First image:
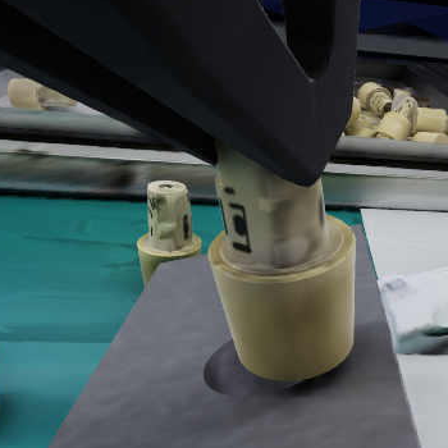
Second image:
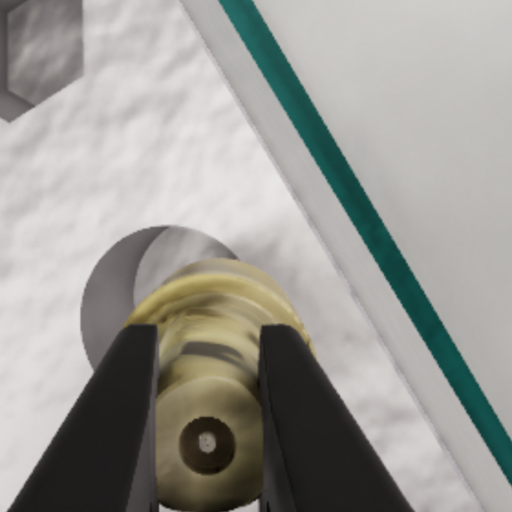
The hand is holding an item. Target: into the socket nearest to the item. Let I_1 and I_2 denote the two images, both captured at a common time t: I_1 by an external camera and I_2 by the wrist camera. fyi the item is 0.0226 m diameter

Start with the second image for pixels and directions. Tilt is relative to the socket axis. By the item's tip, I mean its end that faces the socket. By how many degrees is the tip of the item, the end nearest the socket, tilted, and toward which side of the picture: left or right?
10.1° to the left
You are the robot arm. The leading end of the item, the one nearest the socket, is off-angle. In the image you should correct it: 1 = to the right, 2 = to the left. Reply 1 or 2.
1
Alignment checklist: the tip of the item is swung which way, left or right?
left
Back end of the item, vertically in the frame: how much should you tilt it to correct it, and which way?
3.6°, up
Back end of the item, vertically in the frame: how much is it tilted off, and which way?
3.6°, down
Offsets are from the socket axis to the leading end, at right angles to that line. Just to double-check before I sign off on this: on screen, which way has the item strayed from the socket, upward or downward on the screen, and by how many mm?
Downward, 1 mm
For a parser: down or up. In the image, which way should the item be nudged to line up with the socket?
up
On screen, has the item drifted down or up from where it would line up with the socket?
Down
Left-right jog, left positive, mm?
7 mm
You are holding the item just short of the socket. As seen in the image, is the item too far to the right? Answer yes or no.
Yes
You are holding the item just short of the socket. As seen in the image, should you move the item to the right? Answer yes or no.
No
